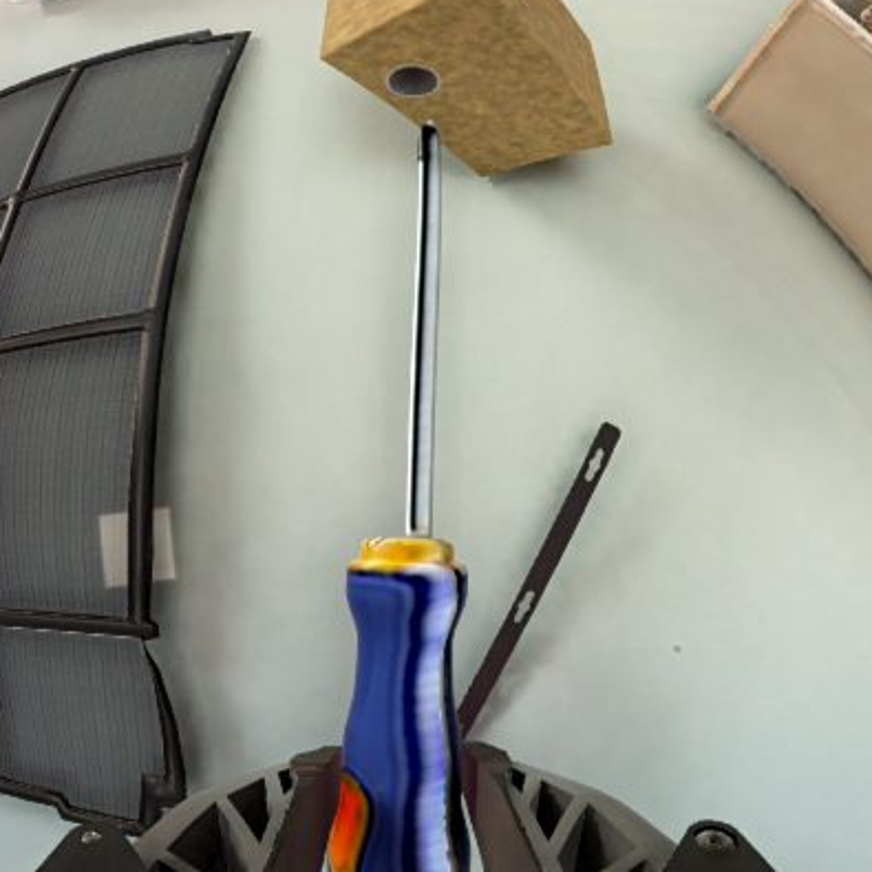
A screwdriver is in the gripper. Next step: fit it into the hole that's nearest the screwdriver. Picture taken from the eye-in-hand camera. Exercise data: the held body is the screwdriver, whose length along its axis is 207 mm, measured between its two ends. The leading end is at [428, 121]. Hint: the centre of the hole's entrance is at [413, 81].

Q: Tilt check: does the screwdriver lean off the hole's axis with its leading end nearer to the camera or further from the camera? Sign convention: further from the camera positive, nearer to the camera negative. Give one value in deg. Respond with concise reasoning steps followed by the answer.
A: If it were straight, the screwdriver would be seen about 47° from end-on
It's seen about 47° from end-on
Its back end leans 47 - 47 = 0°
Answer: 0

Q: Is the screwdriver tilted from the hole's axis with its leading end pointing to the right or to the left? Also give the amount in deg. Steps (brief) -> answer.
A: Leading end at [428, 121]
50 mm back along its center line: [423, 303]
If it were straight, that would be at [431, 304]
The difference has a component of 7.5 px to the left
At about 5.2 px/mm, that's 7.5 / 5.2 = 1.4 mm
Its back end leans asin(1.4 / 50) = 2° that way, so its leading end points to the right
Answer: 2° right

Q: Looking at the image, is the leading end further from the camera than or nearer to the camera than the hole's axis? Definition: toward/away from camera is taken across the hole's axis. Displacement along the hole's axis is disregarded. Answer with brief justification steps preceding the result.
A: Leading end at [428, 121], hole at [413, 81]
Gap along the axis ≈ 9.0 mm
Pushed straight in, it lands at [428, 96]
Its miss has a component of 15.3 px further from the camera
Scale that way ≈ 2.73 px/mm
Offset = 15.3 / 2.73 = 5.6 mm
Answer: Further
